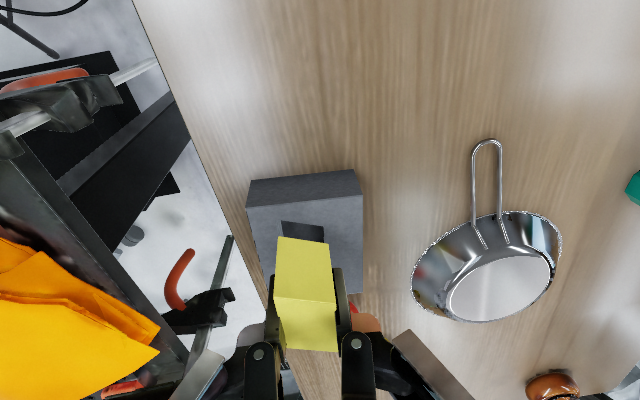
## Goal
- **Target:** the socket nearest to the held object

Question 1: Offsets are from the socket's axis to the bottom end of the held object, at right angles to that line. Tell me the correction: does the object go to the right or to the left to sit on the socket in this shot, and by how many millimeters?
To the left, 2 millimeters

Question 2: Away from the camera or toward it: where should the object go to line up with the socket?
Away from it

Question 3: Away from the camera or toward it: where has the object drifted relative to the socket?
Toward it
